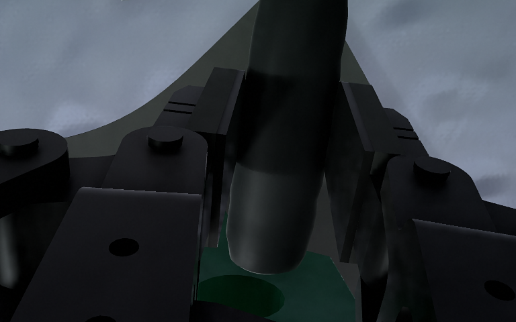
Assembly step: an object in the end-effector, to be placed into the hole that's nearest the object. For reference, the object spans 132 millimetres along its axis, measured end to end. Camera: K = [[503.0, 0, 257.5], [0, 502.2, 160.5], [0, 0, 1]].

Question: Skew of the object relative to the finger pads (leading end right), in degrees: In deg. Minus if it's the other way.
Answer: -2

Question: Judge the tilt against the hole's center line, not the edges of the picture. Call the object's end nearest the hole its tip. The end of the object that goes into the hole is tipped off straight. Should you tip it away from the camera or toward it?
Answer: toward

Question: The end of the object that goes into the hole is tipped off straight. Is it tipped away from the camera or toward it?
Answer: away

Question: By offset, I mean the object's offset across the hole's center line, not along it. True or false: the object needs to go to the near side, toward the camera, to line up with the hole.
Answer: False

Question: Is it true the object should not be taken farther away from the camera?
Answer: No

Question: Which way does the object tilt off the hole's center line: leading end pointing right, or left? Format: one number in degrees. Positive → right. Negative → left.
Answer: -3

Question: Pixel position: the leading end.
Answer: (262, 266)

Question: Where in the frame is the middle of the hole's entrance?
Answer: (238, 295)

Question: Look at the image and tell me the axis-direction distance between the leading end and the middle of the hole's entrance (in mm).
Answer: 10.7 mm

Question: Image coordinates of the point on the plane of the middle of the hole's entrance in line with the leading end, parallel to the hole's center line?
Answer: (259, 299)

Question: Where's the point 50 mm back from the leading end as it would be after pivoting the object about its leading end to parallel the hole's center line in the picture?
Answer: (283, 81)
